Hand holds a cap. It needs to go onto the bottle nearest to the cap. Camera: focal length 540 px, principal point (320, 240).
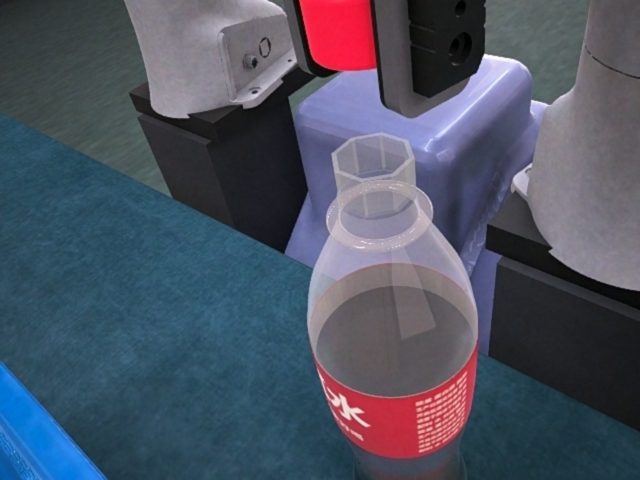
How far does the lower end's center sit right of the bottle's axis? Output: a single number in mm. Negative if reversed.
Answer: 3

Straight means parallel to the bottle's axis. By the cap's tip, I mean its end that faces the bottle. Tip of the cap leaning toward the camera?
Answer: Yes

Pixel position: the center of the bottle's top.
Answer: (371, 155)

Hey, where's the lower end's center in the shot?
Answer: (371, 46)

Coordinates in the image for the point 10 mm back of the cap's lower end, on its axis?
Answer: (365, 4)

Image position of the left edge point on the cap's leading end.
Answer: (312, 57)

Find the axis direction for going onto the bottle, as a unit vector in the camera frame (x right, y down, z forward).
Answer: [0.16, 0.72, 0.68]

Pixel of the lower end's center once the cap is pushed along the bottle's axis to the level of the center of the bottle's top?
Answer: (381, 154)
